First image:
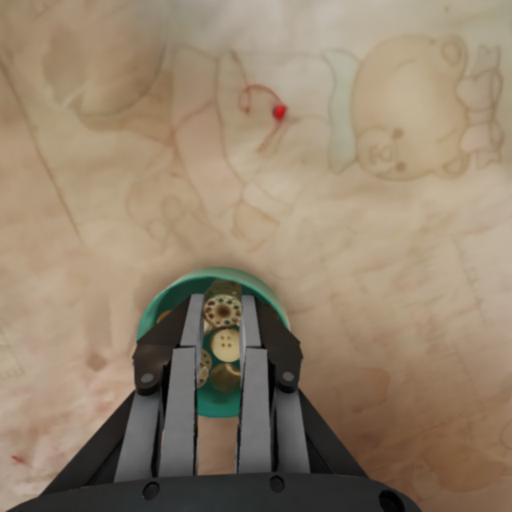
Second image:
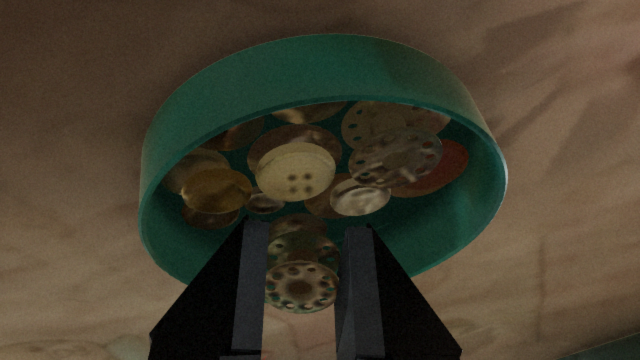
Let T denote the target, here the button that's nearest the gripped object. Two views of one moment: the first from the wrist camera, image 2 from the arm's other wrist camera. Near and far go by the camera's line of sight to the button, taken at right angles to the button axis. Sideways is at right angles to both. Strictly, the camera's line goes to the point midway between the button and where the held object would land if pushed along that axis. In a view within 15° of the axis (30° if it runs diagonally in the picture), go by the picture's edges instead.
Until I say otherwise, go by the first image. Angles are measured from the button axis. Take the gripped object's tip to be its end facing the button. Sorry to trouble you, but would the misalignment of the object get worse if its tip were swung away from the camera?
No
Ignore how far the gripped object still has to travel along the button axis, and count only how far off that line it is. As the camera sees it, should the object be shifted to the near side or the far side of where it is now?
the near side
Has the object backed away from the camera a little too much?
Yes
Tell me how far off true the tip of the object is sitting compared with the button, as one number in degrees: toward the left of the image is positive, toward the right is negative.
13°
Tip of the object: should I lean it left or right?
Right.
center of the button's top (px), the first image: (225,291)
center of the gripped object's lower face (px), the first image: (222,299)
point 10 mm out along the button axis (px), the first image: (222,297)
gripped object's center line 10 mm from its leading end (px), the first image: (222,311)
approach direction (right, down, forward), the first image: [0.05, -0.23, 0.97]
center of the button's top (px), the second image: (296,236)
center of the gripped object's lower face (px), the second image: (302,257)
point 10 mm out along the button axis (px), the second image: (301,267)
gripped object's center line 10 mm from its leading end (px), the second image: (302,285)
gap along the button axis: 7.9 mm
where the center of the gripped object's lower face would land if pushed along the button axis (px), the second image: (298,232)
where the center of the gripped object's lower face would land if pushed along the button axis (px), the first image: (224,294)
